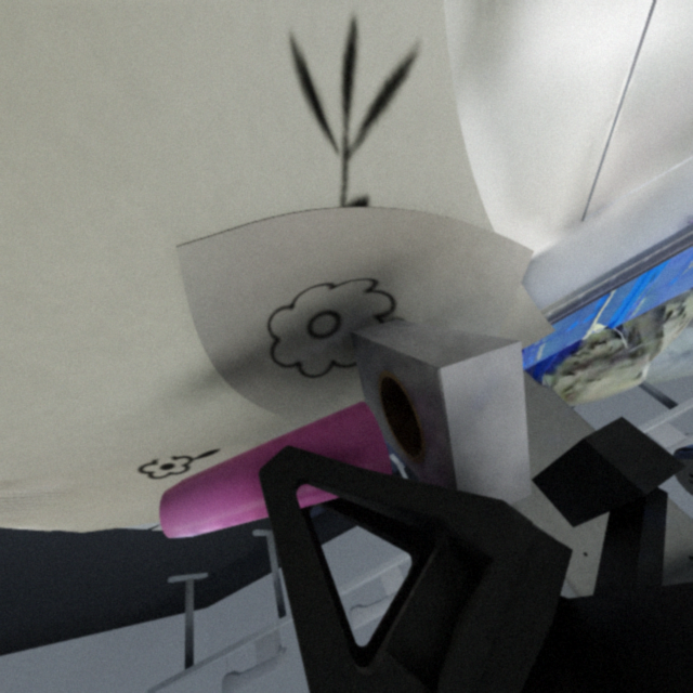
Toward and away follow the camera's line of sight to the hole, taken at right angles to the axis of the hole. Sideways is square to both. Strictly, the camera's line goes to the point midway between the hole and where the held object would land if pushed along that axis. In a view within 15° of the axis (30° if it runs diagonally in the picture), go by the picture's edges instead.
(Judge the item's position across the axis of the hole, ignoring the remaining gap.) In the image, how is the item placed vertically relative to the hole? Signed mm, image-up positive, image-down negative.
-6 mm
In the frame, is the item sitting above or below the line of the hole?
Below
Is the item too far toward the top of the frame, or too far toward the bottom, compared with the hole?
Too far toward the bottom
